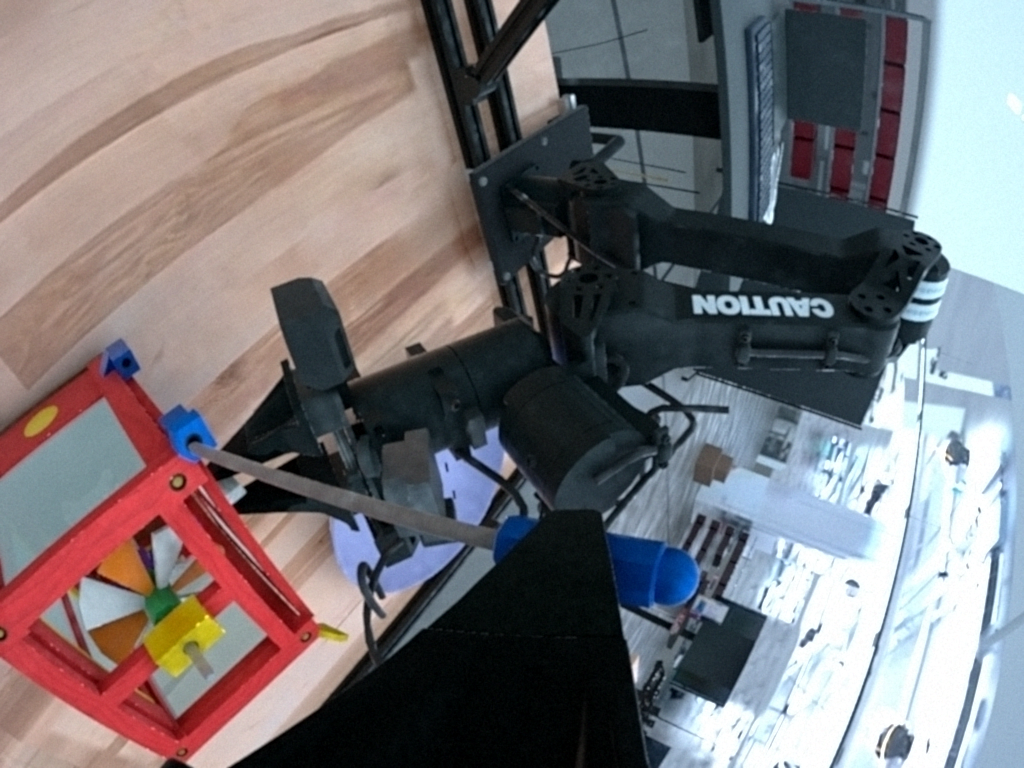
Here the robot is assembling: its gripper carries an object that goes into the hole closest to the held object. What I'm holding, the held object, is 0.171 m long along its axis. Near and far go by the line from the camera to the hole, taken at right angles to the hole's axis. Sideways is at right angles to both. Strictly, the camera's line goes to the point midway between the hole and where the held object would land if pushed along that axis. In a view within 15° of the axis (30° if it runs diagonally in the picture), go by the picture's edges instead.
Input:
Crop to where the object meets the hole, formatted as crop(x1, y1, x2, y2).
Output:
crop(150, 390, 250, 490)
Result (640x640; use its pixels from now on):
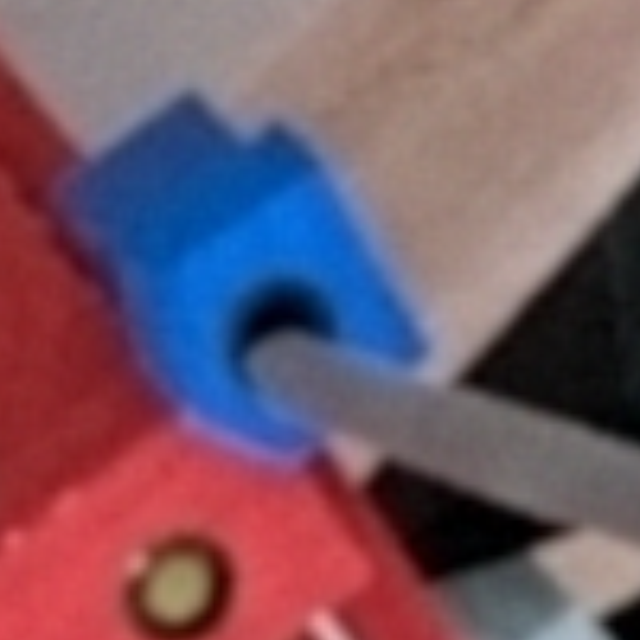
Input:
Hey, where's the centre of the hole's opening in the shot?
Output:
(280, 336)
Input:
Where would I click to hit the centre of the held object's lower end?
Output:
(263, 363)
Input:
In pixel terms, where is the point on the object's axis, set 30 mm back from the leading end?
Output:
(518, 458)
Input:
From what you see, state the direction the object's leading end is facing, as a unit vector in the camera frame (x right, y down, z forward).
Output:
[-0.88, -0.07, 0.47]
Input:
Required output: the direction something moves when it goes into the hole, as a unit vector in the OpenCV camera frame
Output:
[-0.80, -0.30, 0.52]
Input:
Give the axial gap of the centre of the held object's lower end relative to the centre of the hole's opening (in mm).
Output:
5 mm
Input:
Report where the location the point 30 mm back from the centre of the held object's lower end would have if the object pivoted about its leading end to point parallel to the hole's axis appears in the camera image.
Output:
(470, 591)
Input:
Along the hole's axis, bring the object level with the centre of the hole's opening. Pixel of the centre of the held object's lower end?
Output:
(234, 331)
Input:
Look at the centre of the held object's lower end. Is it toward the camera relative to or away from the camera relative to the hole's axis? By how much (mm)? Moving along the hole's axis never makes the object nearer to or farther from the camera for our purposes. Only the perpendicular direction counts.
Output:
toward, 2 mm
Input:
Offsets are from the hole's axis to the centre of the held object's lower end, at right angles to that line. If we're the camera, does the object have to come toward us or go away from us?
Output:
away from us
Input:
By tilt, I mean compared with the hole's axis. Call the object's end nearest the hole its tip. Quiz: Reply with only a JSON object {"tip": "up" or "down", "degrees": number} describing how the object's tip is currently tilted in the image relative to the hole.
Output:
{"tip": "down", "degrees": 12.8}
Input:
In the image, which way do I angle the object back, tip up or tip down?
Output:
Tip up
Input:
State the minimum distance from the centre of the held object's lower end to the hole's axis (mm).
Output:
3 mm
